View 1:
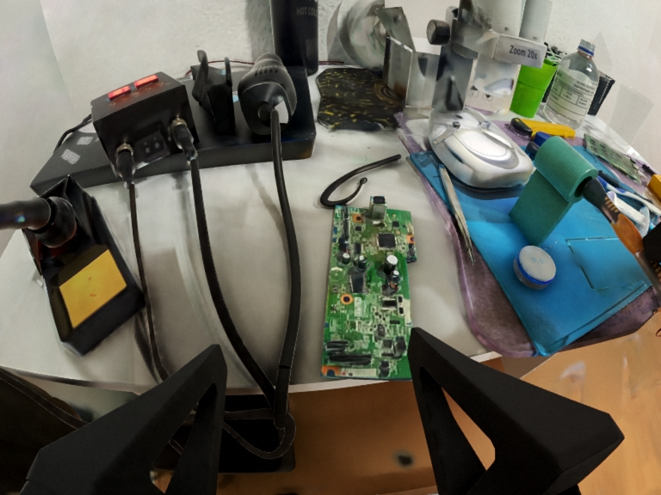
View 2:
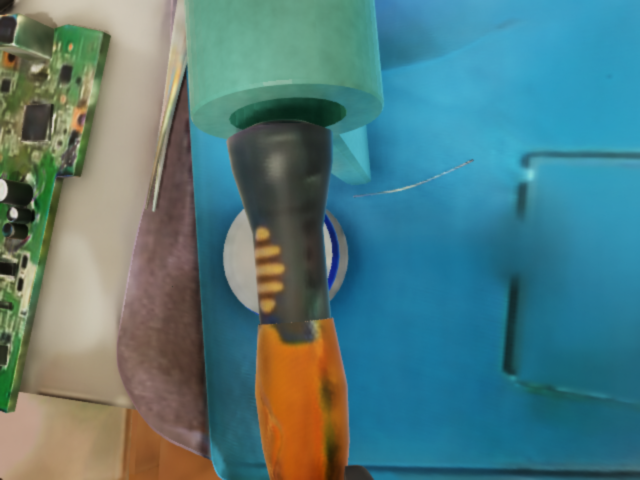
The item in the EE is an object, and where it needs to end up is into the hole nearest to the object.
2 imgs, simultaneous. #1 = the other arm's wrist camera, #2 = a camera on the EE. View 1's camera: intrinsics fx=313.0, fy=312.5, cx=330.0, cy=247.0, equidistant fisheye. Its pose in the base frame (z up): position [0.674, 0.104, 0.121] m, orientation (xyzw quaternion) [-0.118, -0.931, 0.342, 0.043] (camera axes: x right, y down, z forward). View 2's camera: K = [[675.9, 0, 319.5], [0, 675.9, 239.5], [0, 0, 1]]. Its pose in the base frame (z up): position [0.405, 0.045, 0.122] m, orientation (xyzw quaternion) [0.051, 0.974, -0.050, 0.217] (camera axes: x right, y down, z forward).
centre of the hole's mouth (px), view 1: (583, 187)
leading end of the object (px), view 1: (588, 185)
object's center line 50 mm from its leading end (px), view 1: (630, 237)
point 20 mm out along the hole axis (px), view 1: (600, 205)
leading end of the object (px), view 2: (279, 127)
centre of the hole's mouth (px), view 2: (288, 117)
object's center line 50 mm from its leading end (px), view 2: (304, 420)
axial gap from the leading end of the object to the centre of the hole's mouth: 0.0027 m
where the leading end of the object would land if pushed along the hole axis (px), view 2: (278, 112)
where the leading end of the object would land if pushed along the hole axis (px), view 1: (585, 183)
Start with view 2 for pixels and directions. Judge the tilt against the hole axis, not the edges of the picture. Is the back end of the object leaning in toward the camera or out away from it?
away
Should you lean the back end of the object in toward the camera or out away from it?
toward
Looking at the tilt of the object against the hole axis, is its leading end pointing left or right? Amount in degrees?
left, 1°
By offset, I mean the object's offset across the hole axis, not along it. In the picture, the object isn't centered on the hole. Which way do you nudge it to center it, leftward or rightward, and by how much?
Rightward, 1.7 mm
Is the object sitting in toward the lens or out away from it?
in
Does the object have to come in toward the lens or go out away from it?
out
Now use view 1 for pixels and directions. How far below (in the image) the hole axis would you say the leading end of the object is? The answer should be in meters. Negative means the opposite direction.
-0.0033
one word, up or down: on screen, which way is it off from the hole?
up
